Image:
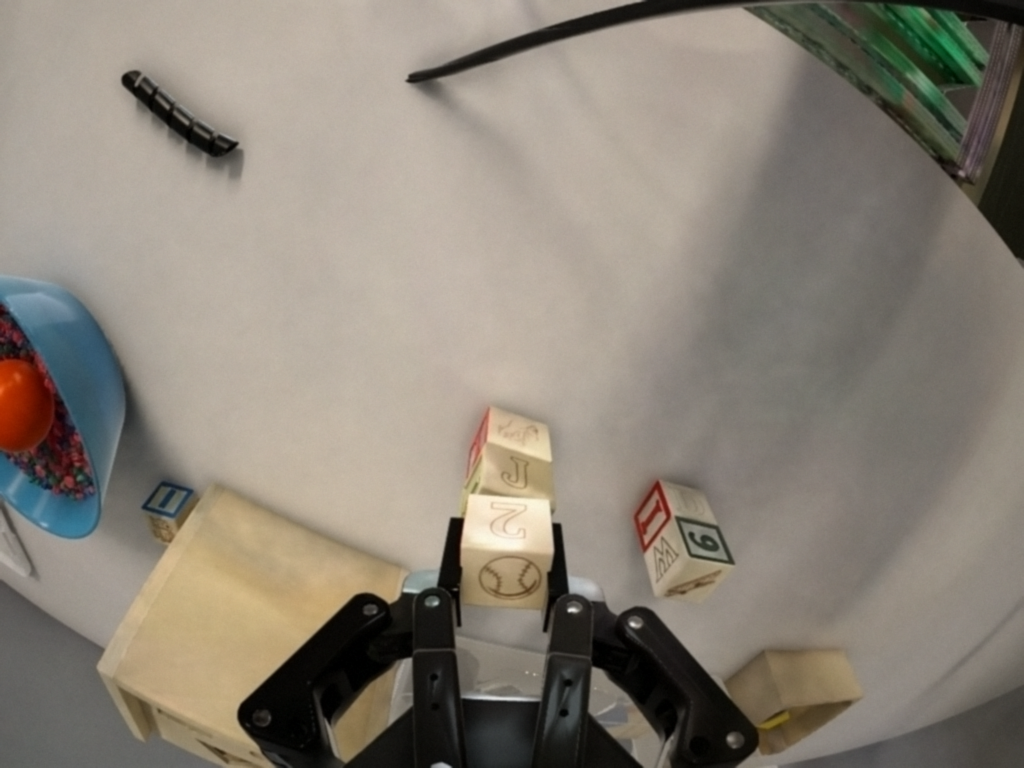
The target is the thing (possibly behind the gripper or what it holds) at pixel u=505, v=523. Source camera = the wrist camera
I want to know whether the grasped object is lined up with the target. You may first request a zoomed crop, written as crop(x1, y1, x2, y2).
crop(430, 480, 610, 660)
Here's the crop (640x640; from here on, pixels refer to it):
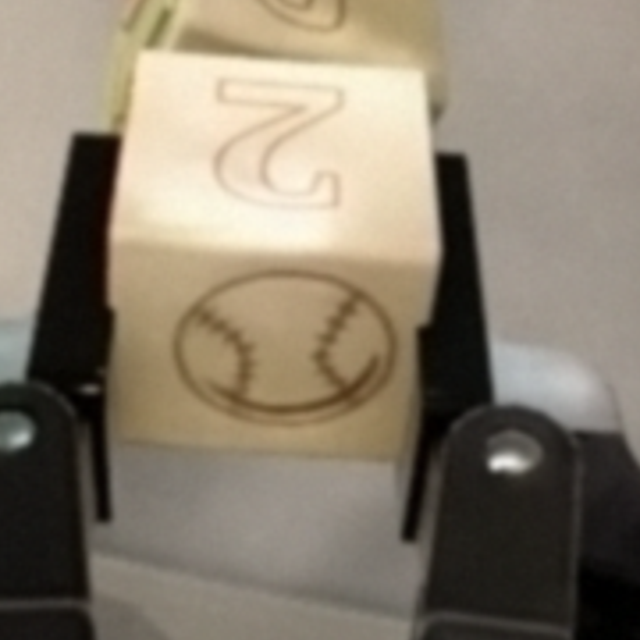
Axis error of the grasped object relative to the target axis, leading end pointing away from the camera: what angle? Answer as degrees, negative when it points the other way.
6
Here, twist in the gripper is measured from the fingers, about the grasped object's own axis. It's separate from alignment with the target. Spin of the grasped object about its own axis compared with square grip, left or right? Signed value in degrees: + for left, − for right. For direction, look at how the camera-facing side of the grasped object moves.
-2
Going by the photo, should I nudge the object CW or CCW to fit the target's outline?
Nudge it 18° CW.
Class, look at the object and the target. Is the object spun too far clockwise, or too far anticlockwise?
anticlockwise
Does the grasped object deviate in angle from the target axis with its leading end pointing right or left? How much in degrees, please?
1° right
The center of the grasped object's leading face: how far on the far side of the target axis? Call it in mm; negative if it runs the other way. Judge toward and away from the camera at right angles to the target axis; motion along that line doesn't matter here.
-2
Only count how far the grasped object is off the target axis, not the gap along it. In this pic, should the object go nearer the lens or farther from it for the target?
Farther
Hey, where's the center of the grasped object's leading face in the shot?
(271, 165)
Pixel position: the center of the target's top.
(267, 154)
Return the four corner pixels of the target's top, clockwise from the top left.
(183, 18), (452, 103), (340, 271), (91, 199)
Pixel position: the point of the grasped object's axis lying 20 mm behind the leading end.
(266, 288)
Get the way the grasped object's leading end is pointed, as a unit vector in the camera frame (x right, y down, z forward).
[0.01, -0.37, 0.93]
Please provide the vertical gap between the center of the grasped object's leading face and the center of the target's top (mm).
4
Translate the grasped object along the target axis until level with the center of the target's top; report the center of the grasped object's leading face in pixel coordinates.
(271, 140)
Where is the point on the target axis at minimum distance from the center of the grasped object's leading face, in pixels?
(266, 179)
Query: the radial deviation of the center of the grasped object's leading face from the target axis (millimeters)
2
